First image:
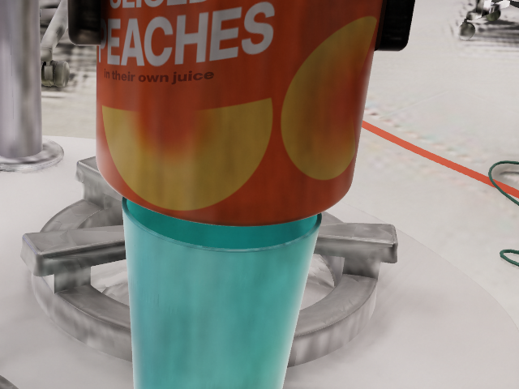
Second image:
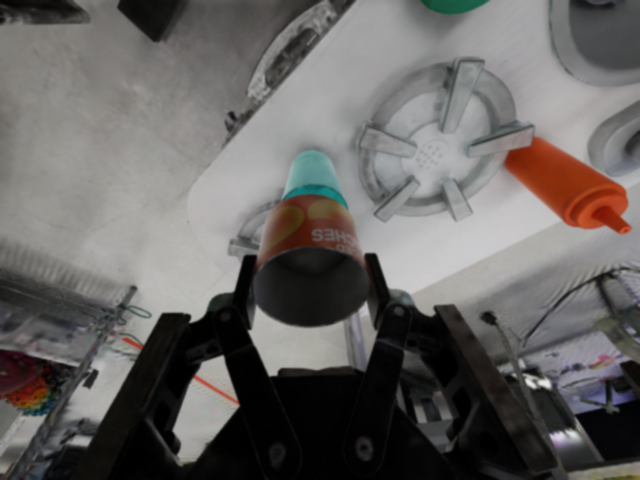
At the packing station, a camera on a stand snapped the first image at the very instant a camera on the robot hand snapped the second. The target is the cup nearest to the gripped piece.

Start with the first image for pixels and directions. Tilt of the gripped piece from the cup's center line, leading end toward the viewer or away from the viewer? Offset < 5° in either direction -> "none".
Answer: none
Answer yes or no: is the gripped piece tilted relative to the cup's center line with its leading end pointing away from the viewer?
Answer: Yes
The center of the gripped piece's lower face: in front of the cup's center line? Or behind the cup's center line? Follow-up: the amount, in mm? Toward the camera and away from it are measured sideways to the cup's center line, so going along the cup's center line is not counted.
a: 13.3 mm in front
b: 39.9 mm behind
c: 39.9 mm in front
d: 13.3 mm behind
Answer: d
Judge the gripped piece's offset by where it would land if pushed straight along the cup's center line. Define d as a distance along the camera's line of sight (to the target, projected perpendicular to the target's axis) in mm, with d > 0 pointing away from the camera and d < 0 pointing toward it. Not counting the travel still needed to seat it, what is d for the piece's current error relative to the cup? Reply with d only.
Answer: 13.3
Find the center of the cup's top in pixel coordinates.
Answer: (222, 203)
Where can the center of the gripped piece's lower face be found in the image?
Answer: (225, 164)
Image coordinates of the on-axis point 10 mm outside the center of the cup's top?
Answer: (226, 165)
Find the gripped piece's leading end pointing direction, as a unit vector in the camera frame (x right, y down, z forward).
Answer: [-0.10, 0.88, 0.47]
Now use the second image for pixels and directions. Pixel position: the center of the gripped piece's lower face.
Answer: (309, 234)
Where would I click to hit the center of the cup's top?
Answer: (313, 215)
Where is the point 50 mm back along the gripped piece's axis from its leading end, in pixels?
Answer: (311, 285)
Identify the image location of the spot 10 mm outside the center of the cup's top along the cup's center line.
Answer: (314, 224)
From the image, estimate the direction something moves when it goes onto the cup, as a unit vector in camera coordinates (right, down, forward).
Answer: [-0.04, -0.65, 0.76]
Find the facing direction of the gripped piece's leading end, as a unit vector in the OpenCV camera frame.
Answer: [-0.05, -0.60, 0.80]
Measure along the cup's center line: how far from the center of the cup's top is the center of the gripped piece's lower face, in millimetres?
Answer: 4.8 mm
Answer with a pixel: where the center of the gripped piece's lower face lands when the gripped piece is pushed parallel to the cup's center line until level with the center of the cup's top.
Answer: (309, 229)
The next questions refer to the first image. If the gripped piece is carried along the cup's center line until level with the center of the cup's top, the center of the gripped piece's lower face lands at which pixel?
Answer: (224, 181)
